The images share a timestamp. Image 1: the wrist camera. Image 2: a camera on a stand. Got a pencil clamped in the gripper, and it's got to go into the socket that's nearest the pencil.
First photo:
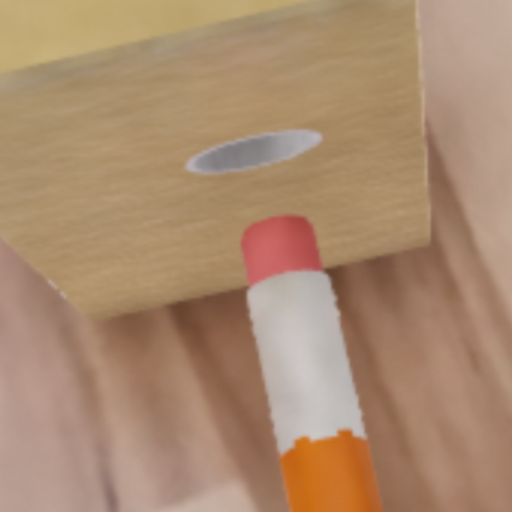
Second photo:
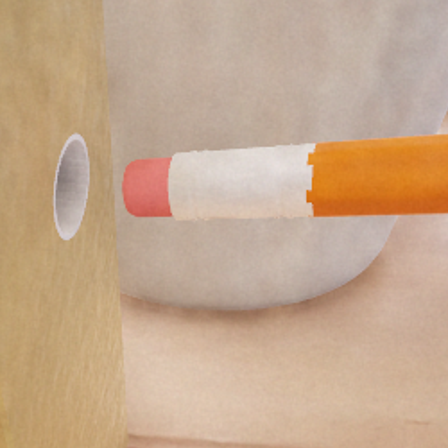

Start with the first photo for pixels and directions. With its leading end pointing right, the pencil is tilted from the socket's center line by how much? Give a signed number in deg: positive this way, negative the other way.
+0.4
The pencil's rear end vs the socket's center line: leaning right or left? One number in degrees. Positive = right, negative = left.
-0.4
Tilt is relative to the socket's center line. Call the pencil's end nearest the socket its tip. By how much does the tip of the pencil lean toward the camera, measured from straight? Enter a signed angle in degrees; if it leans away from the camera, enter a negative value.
-9.9°
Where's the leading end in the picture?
(274, 225)
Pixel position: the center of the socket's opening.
(253, 152)
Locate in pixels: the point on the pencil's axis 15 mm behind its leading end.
(311, 396)
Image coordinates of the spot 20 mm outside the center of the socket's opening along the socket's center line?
(306, 386)
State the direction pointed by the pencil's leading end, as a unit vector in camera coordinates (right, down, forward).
[-0.18, -0.89, 0.41]
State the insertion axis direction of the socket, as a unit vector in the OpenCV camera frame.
[-0.21, -0.95, 0.25]
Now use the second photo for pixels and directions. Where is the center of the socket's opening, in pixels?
(72, 187)
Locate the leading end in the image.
(128, 189)
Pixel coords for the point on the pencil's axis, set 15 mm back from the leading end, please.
(268, 182)
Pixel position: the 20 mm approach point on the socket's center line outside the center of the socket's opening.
(252, 207)
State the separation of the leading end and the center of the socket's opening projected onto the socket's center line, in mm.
6.5
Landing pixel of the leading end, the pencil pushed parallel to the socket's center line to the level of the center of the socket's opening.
(73, 183)
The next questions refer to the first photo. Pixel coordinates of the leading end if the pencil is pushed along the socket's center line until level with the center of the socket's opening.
(258, 150)
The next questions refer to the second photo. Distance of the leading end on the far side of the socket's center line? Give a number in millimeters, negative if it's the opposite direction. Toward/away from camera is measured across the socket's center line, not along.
+0.1
